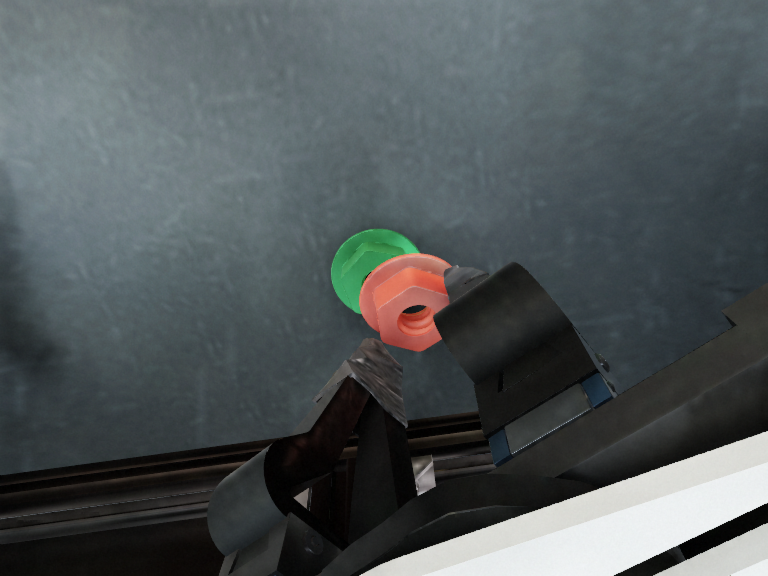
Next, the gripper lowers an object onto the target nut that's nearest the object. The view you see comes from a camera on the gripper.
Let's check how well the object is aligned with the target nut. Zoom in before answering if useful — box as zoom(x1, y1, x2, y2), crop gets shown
zoom(290, 180, 490, 380)
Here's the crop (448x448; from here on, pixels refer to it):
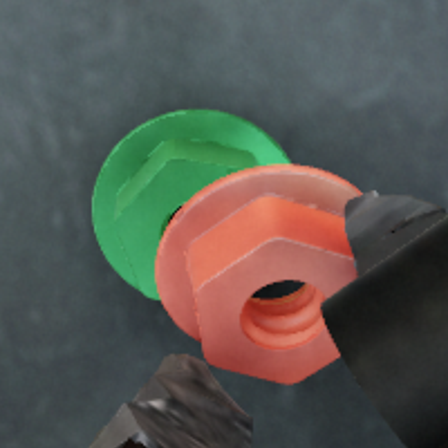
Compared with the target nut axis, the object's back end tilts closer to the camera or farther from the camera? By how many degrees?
14° farther
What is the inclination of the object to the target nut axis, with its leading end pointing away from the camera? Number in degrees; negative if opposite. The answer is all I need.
-14
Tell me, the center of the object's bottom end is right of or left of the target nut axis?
Right
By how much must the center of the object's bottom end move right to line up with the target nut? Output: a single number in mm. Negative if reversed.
-10.1
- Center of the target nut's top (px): [199, 237]
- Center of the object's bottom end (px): [271, 261]
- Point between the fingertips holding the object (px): [297, 305]
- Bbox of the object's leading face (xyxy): [154, 161, 386, 350]
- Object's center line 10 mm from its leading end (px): [281, 303]
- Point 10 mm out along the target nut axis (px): [202, 262]
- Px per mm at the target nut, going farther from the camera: 6.0
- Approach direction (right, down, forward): [-0.04, -0.37, 0.93]
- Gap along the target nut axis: 10.7 mm
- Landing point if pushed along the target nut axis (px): [265, 234]
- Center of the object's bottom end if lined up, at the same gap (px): [202, 264]
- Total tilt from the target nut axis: 14°
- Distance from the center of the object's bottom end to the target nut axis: 10.1 mm
